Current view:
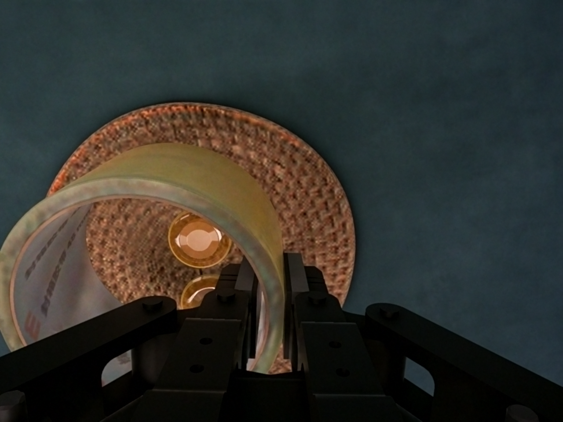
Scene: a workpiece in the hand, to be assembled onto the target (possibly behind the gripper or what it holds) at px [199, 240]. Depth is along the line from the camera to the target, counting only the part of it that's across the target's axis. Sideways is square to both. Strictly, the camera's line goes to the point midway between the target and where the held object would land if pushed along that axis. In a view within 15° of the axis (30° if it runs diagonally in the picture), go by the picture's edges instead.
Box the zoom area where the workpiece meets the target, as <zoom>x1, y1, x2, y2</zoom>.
<zoom>0, 82, 340, 422</zoom>
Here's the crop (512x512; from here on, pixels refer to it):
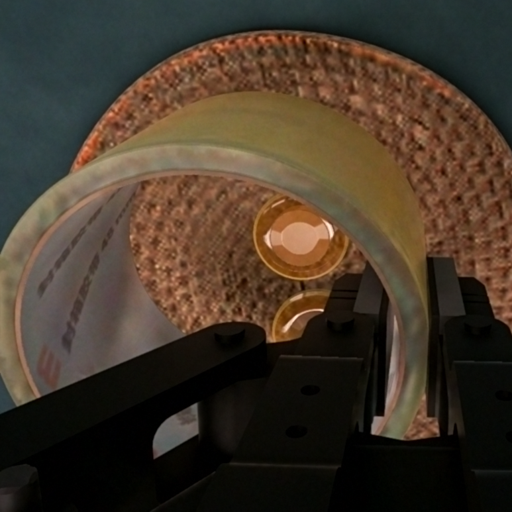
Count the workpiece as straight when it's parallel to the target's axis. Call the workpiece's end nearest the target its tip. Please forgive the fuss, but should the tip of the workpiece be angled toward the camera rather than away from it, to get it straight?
No
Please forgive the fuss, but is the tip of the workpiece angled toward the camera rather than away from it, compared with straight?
Yes
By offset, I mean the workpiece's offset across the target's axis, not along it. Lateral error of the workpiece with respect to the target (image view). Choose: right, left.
Left
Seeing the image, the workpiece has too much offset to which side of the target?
The left
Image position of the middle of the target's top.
(299, 238)
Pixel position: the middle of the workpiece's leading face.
(268, 247)
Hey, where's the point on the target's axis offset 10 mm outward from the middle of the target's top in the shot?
(294, 249)
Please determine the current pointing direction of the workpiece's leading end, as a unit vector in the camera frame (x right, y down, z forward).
[-0.02, -0.33, 0.94]
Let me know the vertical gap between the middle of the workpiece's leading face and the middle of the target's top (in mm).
19.0 mm
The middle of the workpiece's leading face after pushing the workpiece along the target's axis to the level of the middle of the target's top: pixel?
(279, 227)
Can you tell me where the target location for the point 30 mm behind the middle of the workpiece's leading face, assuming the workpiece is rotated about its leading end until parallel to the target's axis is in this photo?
(243, 289)
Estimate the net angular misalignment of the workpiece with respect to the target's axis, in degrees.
5.2 degrees
